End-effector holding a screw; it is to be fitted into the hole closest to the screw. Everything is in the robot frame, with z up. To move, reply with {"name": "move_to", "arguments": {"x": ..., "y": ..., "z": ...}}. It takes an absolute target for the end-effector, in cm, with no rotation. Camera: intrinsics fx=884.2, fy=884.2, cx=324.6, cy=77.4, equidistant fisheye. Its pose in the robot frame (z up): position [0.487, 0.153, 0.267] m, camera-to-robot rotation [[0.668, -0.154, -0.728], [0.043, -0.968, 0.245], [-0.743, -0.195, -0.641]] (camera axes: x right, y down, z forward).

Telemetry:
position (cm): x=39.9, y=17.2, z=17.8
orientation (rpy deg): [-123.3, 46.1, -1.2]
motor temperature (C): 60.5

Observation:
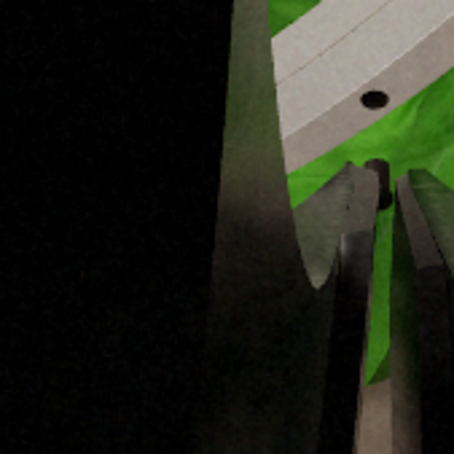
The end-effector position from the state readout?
x=39.9, y=17.2, z=17.8

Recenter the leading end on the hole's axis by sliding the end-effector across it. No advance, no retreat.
{"name": "move_to", "arguments": {"x": 40.3, "y": 17.5, "z": 18.2}}

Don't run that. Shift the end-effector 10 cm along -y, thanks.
{"name": "move_to", "arguments": {"x": 39.9, "y": 7.2, "z": 17.8}}

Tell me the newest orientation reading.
[-123.3, 46.1, -1.2]
